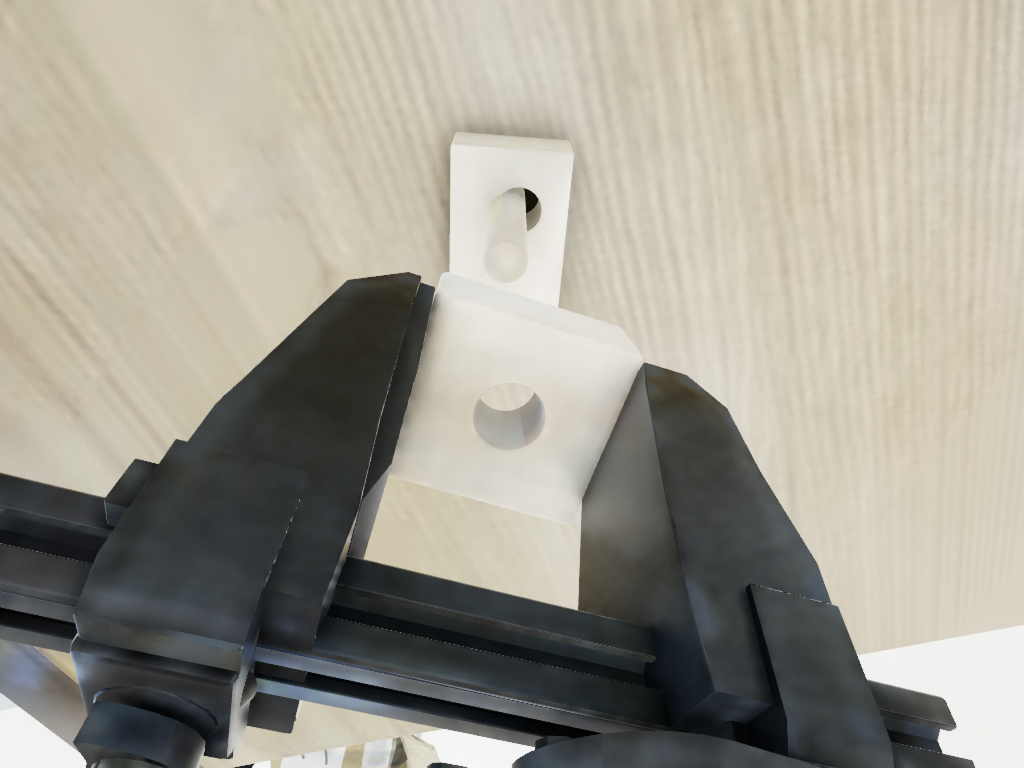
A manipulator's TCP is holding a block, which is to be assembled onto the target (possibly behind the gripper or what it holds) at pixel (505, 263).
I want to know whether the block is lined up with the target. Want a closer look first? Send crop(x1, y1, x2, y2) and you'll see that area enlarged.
crop(310, 110, 720, 520)
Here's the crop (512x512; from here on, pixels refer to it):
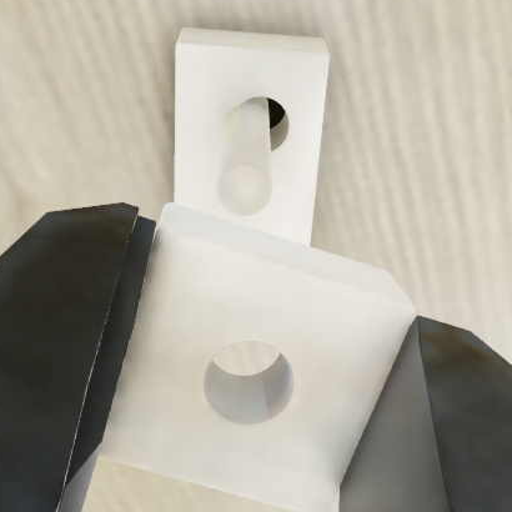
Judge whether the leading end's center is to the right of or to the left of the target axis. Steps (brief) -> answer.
Leading end at (245, 339), target at (244, 191)
Gap along the axis ≈ 34.0 mm
Pushed straight on, it lands at (247, 231)
Its miss has a component of 4.9 px to the right
Scale that way ≈ 6.03 px/mm
Offset = 4.9 / 6.03 = 0.8 mm
Answer: right
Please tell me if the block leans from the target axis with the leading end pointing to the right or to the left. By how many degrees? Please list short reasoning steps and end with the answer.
Leading end at (245, 339)
10 mm back along its center line: (248, 368)
If it were straight, that would be at (244, 383)
The difference has a component of 3.6 px to the right
At about 8.25 px/mm, that's 3.6 / 8.25 = 0.4 mm
Its back end leans asin(0.4 / 10) = 2° that way, so its leading end points to the left
Answer: 2° left
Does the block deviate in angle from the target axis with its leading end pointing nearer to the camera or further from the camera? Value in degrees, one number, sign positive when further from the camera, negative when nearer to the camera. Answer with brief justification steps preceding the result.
Leading end at (245, 339)
10 mm back along its center line: (248, 368)
If it were straight, that would be at (244, 383)
The difference has a component of 14.4 px nearer to the camera
At about 6.76 px/mm, that's 14.4 / 6.76 = 2.1 mm
Its back end leans asin(2.1 / 10) = 12° that way, so its leading end points further from the camera
Answer: 12
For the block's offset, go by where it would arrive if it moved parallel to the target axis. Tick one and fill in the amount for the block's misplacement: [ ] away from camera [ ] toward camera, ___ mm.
Away from camera, 7.1 mm
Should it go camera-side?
Yes.
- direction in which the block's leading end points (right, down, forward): [-0.05, -0.35, 0.94]
